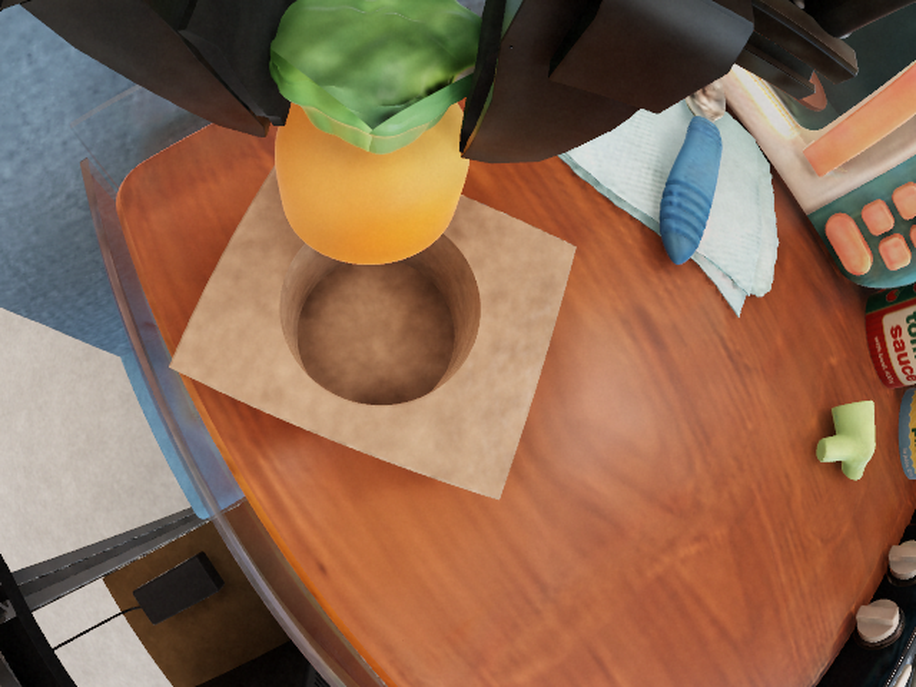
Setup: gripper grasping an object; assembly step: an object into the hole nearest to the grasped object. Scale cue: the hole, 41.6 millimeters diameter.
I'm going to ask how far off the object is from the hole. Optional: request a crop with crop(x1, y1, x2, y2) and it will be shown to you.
crop(170, 0, 720, 550)
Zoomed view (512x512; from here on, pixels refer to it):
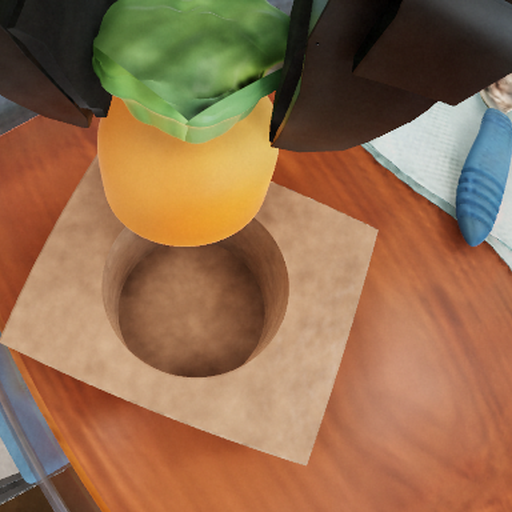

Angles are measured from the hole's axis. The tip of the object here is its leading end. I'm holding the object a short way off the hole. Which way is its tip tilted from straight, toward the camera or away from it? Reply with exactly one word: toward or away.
toward

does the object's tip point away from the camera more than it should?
no

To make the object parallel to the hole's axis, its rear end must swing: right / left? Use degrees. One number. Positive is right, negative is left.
1

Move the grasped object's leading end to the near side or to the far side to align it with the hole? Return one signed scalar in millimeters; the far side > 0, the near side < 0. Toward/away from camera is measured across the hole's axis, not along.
-23.0

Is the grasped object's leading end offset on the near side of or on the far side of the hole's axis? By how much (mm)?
23.0 mm to the far side

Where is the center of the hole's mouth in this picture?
(196, 281)

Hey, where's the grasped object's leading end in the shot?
(185, 177)

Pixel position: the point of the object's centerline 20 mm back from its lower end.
(190, 117)

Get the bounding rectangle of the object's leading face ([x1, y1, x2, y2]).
[105, 119, 265, 249]

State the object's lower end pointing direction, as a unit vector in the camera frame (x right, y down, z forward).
[-0.20, 0.27, 0.94]

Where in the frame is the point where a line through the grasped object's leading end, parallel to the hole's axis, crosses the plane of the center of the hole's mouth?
(185, 187)
